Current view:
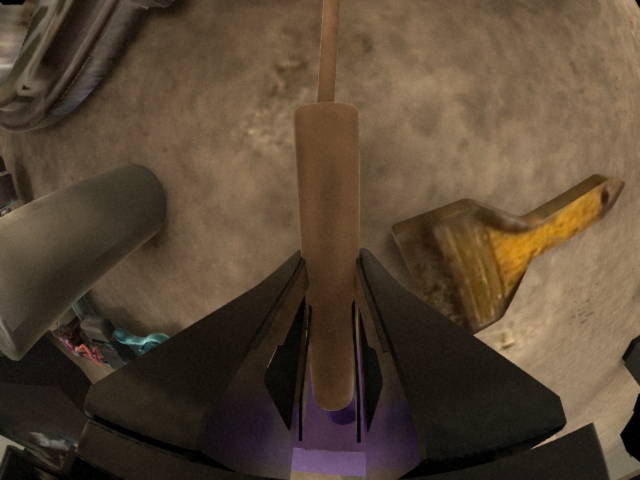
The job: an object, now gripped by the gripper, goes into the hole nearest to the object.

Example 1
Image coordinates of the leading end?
[332, 397]

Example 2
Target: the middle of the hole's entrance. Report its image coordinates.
[344, 410]

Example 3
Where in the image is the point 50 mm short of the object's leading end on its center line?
[332, 318]

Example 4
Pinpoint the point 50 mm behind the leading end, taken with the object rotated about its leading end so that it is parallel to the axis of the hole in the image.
[314, 323]

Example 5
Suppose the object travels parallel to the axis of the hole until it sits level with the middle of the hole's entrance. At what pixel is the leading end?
[340, 425]

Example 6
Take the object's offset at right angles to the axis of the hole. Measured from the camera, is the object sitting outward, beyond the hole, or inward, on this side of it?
Inward

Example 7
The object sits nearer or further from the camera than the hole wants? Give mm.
Nearer, 9.7 mm.

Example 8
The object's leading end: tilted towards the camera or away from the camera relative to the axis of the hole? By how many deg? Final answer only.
Towards, 1°
